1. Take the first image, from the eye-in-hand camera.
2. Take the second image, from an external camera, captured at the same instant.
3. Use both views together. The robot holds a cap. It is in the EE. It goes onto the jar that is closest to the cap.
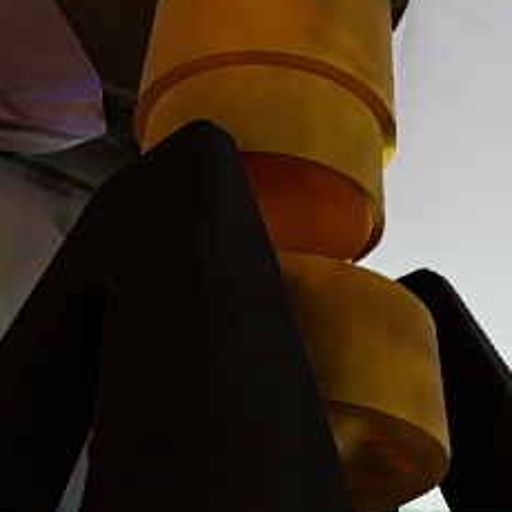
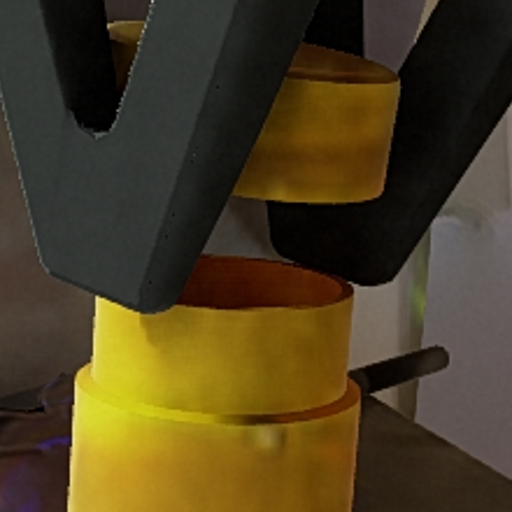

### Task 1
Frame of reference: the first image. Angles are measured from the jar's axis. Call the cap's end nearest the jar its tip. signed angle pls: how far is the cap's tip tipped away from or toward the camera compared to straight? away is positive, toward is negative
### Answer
+5°

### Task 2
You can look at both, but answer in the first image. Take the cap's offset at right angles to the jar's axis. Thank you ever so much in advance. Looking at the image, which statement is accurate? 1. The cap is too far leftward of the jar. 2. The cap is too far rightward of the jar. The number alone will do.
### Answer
2

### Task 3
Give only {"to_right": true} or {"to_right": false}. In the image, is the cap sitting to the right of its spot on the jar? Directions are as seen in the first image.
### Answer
{"to_right": true}

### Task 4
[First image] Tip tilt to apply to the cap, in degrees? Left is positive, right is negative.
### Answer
-2°

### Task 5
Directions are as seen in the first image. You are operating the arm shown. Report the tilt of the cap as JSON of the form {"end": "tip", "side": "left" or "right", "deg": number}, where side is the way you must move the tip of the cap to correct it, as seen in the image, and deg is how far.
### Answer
{"end": "tip", "side": "right", "deg": 2}
